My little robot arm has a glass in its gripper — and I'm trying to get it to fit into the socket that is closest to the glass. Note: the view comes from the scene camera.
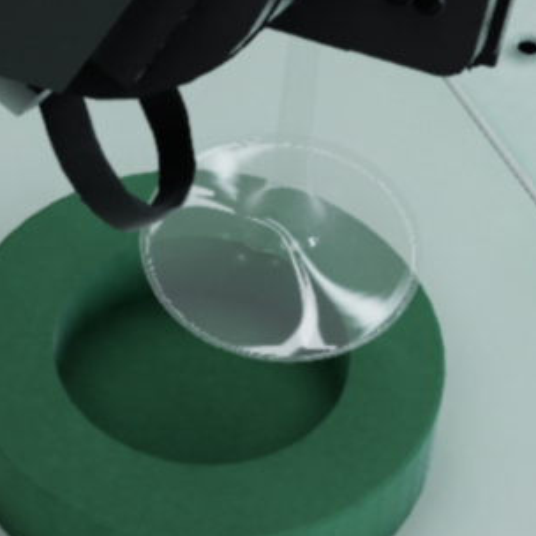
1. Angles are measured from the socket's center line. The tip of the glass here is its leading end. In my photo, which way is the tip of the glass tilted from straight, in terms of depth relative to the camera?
Away from the camera

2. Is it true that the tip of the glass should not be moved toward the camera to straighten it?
No

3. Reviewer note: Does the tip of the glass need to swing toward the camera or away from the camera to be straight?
The tip needs to swing 4° toward the camera.

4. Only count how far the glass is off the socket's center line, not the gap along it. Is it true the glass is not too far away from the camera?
No

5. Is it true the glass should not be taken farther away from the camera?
Yes

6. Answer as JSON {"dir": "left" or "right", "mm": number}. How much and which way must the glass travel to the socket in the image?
{"dir": "left", "mm": 16.7}

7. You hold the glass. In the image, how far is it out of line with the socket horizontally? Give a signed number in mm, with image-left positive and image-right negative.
-16.7 mm
